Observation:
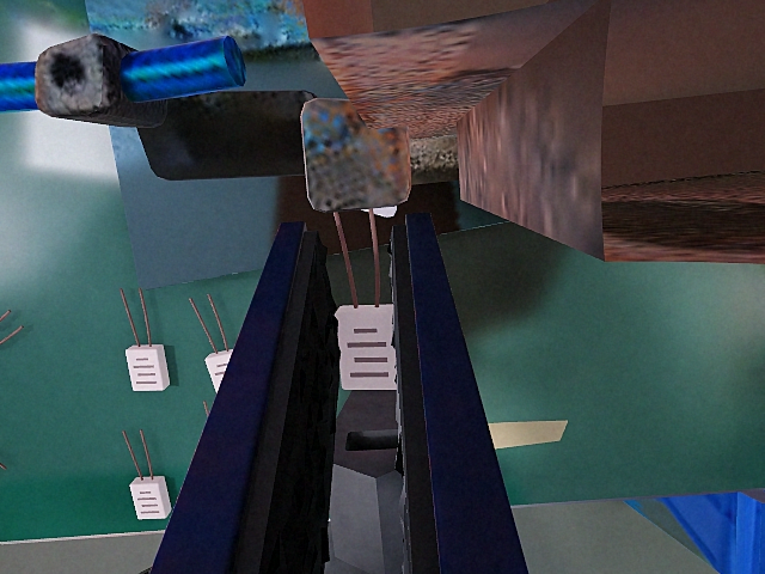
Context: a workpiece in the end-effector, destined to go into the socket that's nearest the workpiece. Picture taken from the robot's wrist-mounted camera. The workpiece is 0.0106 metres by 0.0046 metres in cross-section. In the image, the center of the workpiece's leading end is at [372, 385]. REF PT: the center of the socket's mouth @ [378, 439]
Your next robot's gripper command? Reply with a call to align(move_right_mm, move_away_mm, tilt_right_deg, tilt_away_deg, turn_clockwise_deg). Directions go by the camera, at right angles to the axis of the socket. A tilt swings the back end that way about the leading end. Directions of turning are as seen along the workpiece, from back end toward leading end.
align(0.1, 2.1, 0, 0, -6)

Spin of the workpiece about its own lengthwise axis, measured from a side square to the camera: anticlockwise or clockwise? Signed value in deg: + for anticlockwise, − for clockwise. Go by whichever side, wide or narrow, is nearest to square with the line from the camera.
-11

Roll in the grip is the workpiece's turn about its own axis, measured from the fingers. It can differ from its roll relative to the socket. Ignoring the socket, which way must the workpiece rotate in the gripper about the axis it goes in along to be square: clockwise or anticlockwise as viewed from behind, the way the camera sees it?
anticlockwise

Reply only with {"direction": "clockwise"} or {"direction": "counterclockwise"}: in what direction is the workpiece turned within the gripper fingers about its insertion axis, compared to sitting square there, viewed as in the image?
{"direction": "clockwise"}

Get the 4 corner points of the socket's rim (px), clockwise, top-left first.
[347, 431], [410, 428], [411, 447], [344, 451]

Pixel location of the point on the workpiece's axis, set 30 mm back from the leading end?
[358, 218]

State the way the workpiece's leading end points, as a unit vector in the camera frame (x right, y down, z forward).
[0.07, 0.96, 0.26]

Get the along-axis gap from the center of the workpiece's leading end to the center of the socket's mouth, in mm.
12.5 mm

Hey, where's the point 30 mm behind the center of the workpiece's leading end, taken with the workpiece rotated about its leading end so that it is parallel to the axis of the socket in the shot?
[357, 218]

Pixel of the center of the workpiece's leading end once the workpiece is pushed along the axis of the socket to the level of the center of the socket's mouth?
[378, 445]

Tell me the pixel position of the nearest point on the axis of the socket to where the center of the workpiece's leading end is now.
[372, 379]
